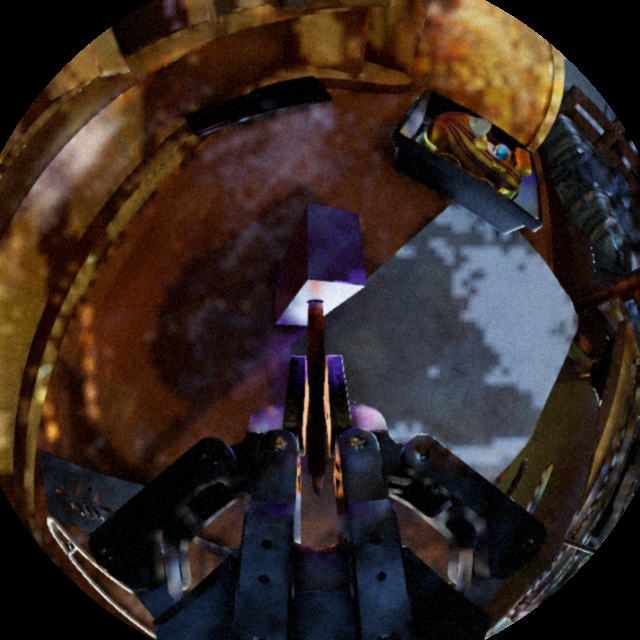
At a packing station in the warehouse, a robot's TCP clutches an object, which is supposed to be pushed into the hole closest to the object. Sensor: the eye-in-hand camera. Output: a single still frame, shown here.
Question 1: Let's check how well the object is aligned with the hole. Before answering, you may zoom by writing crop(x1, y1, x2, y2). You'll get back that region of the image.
crop(270, 260, 370, 360)
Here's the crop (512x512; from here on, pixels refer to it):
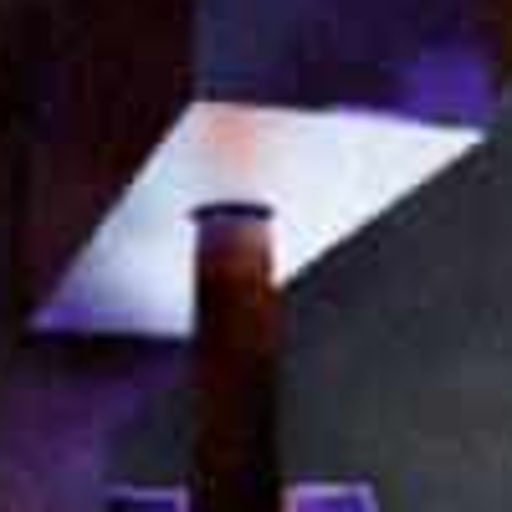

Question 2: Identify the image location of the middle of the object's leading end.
(233, 229)

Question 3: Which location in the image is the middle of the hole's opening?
(231, 214)

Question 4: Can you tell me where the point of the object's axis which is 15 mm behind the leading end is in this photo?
(234, 379)

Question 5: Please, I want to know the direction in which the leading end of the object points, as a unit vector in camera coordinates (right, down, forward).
[-0.01, -0.95, 0.32]

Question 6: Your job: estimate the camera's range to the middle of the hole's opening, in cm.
12.6 cm

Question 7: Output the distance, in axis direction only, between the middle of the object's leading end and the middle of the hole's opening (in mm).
2.2

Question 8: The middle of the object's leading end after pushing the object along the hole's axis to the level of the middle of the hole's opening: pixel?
(233, 208)

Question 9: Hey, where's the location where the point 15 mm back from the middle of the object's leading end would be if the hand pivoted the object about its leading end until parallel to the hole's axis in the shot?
(236, 382)

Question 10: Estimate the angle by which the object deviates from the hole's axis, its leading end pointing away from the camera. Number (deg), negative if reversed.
5.1
